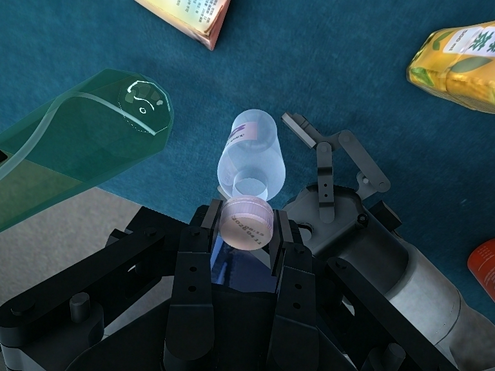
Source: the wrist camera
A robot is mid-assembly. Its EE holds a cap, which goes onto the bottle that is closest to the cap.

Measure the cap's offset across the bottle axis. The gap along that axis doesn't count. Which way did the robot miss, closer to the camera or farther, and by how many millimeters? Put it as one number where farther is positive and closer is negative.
+1.7 mm

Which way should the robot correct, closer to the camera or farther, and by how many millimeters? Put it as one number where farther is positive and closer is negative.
-1.7 mm

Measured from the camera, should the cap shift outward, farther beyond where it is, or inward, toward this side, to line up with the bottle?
Inward

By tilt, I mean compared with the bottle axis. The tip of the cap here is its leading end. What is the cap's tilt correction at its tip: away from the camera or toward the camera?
The tip needs 11° away from the camera.

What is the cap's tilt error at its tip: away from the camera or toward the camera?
The tip is off by 11° toward the camera.

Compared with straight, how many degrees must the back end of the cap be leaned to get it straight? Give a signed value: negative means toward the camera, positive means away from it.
-11°
